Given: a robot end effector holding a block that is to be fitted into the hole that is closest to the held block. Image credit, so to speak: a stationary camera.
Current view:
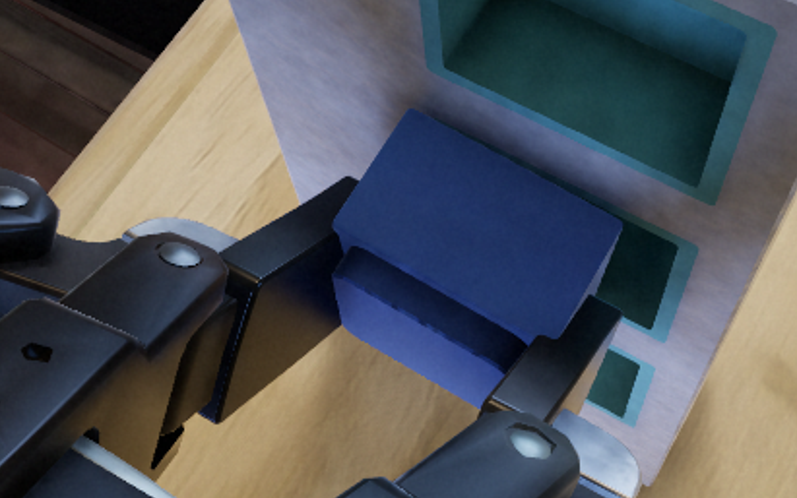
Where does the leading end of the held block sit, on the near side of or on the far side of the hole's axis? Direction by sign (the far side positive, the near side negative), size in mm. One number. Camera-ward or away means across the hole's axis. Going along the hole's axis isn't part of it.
-1.7
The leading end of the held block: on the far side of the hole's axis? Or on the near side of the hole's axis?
Near side
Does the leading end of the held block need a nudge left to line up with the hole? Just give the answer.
No
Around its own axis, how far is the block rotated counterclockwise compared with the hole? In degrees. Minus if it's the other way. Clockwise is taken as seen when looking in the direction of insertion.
-4
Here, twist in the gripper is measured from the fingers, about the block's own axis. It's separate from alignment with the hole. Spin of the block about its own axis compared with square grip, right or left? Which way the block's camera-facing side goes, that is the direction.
Right
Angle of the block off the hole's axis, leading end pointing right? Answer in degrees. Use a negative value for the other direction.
0
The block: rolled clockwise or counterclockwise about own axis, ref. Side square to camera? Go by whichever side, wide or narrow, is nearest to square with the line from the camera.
Counterclockwise
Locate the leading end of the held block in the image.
(507, 207)
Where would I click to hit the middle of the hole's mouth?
(556, 238)
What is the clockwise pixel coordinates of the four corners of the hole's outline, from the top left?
(448, 132), (679, 245), (651, 331), (457, 231)
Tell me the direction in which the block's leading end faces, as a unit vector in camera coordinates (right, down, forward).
[0.51, -0.80, 0.31]
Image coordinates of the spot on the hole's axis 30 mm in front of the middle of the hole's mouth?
(448, 421)
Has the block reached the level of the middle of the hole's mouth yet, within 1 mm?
Yes
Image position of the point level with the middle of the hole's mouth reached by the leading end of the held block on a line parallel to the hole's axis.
(509, 205)
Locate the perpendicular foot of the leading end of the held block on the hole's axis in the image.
(555, 239)
